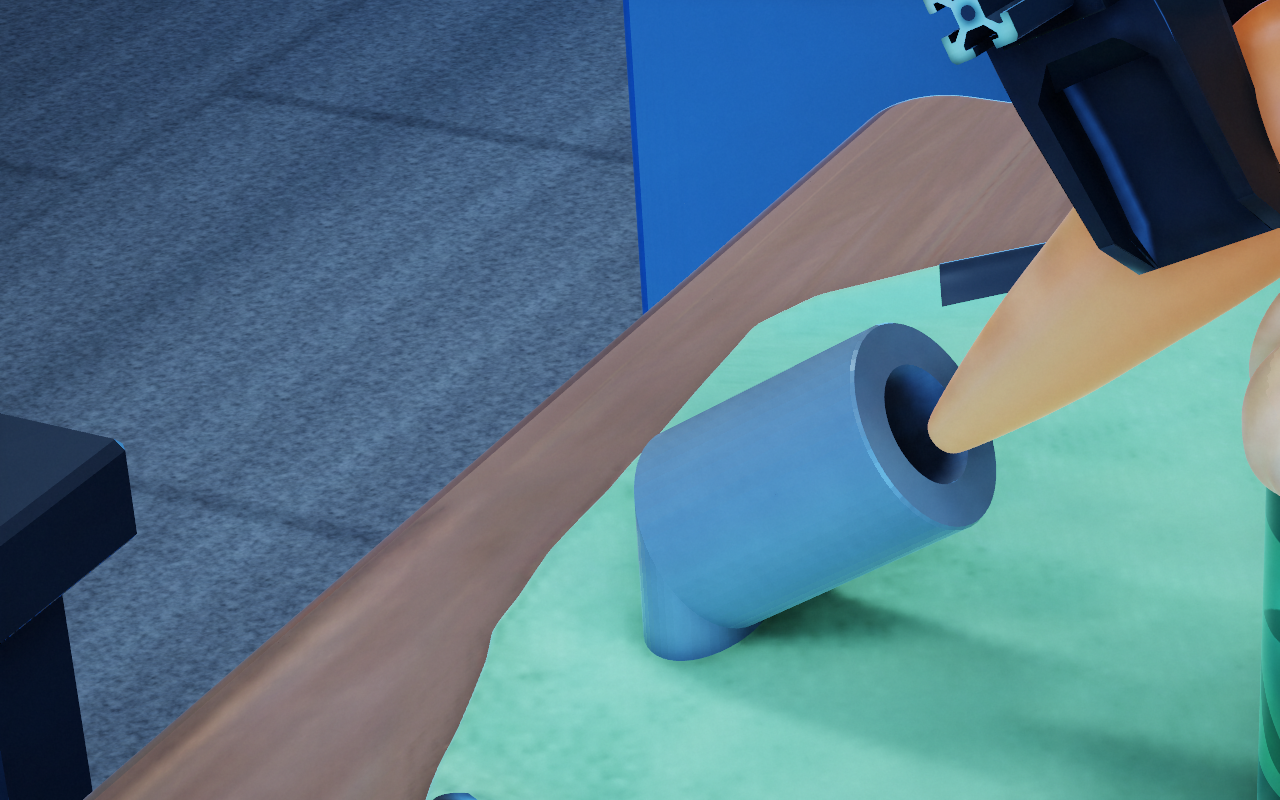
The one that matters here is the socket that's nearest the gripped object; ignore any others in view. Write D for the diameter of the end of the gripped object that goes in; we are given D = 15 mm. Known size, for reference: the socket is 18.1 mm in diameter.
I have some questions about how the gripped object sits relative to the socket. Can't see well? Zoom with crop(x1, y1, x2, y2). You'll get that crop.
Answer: crop(620, 130, 1190, 700)
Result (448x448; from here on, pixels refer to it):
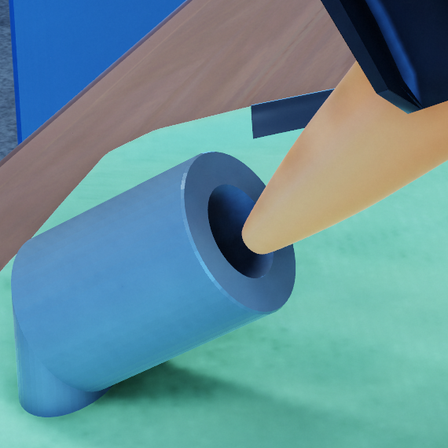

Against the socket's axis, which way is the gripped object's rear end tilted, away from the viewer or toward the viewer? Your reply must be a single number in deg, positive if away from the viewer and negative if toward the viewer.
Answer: -1

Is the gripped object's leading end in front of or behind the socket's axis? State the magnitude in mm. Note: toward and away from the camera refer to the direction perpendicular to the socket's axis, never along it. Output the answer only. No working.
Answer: in front, 1.9 mm

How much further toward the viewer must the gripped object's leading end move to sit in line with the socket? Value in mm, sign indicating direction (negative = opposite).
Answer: -1.9

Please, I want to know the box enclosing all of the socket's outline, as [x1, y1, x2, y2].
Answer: [207, 184, 273, 278]

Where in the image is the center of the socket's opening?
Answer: (240, 231)

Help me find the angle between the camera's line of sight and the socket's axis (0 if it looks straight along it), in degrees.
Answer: 58°

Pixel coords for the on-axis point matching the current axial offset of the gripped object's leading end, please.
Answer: (249, 227)

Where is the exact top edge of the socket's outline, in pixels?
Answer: (219, 185)

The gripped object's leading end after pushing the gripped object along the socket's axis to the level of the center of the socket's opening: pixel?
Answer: (242, 247)

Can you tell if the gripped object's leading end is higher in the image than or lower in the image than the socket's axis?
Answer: lower

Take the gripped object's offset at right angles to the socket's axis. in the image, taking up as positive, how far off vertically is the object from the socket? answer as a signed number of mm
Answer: -2.8 mm

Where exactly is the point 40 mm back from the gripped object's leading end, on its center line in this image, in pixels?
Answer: (401, 114)

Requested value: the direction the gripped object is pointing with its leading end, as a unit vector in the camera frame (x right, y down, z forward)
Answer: [-0.59, 0.55, 0.59]

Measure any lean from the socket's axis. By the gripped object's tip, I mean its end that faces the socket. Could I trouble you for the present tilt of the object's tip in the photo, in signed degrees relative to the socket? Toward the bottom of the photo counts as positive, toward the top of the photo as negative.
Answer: +13°

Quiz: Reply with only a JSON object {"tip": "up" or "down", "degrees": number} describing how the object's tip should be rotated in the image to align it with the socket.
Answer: {"tip": "up", "degrees": 13}
